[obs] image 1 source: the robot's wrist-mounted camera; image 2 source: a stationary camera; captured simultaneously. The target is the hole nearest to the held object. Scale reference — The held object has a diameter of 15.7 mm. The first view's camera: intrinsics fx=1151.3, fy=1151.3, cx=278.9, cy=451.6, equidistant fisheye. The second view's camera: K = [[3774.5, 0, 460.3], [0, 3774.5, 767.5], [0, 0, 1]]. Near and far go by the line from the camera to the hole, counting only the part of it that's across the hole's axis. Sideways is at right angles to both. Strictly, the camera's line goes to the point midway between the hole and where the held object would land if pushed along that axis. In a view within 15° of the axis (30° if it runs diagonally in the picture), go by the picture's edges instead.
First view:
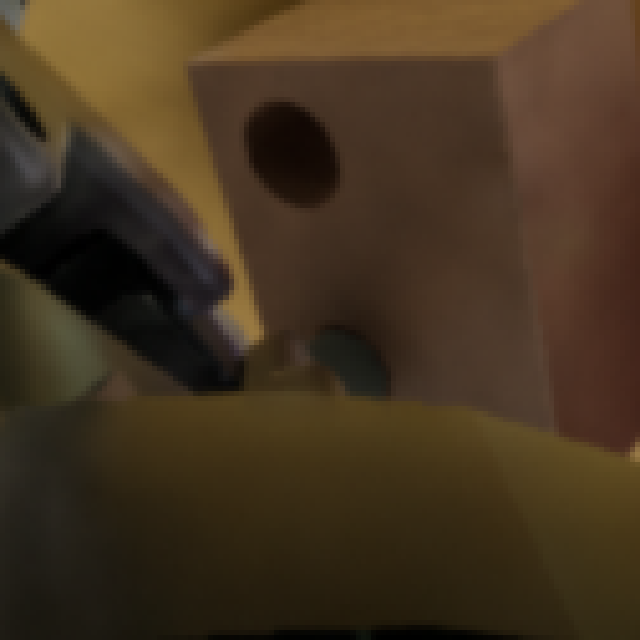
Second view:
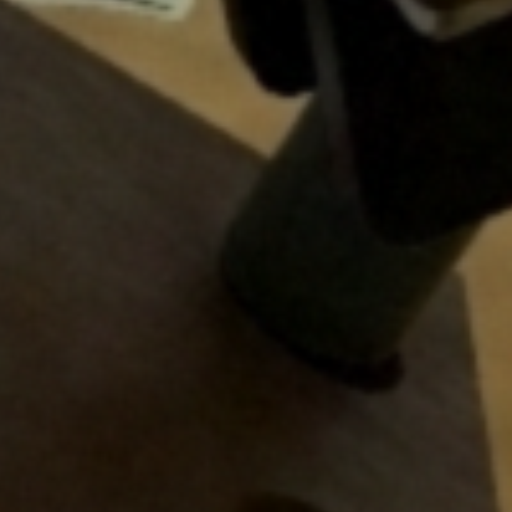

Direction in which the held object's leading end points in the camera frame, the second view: [-0.52, 0.69, 0.51]
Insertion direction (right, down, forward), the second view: [-0.58, 0.68, 0.44]
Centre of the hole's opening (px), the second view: (311, 313)
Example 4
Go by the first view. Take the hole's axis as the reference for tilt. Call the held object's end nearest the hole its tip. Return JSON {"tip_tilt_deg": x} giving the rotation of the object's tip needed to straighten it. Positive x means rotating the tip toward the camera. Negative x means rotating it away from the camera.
{"tip_tilt_deg": 5}
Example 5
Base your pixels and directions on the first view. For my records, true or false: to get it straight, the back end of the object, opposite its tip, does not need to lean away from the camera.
False
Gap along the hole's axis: 1 mm
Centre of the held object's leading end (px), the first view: (349, 370)
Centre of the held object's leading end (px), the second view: (304, 302)
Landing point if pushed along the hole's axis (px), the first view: (352, 367)
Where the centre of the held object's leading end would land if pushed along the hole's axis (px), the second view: (297, 311)
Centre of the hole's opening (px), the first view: (347, 370)
